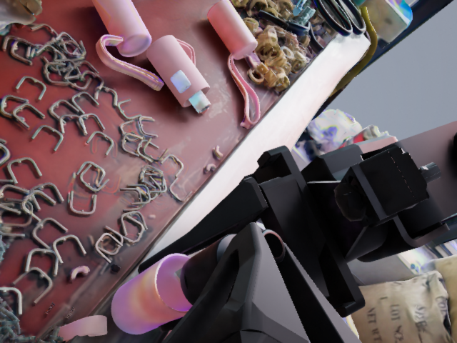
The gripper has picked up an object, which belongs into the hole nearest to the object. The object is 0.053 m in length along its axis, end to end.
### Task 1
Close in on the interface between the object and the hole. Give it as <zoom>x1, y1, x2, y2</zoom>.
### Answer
<zoom>120, 173, 290, 343</zoom>
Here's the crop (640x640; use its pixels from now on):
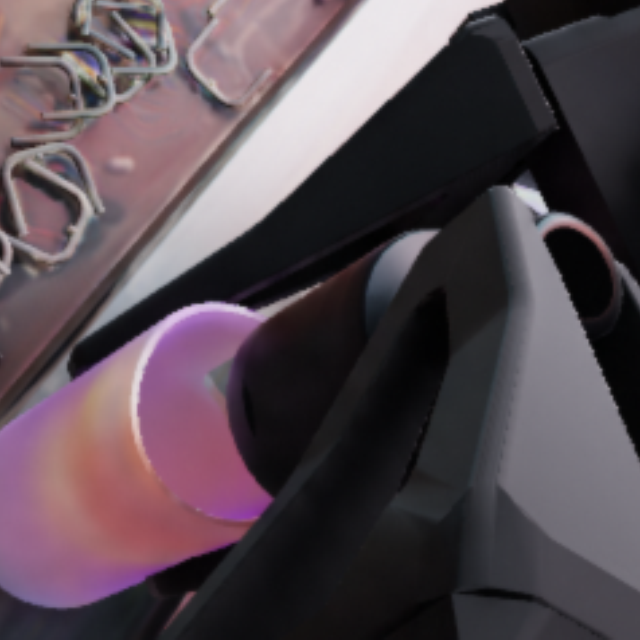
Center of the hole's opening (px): [232, 412]
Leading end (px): [314, 414]
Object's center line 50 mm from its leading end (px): [560, 281]
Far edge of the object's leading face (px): [386, 375]
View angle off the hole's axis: 32.4°
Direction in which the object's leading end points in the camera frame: [-0.58, 0.47, 0.67]
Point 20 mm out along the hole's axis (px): [308, 371]
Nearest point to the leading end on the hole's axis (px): [277, 387]
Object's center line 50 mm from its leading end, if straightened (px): [555, 293]
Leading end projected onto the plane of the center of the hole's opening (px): [267, 437]

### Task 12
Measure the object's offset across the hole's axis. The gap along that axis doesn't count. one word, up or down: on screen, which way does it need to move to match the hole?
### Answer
up

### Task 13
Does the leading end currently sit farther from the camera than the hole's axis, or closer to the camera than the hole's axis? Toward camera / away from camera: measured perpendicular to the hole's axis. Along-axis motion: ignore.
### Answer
Farther

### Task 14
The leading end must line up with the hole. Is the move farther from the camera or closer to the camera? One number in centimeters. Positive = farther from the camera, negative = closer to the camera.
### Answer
-0.34

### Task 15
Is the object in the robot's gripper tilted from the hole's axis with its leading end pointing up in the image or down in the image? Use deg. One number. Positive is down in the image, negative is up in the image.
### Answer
1.1

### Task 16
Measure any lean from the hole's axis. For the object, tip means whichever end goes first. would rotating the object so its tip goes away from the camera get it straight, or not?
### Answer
yes

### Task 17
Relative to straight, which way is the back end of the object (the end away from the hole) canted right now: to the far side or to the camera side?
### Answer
Far side
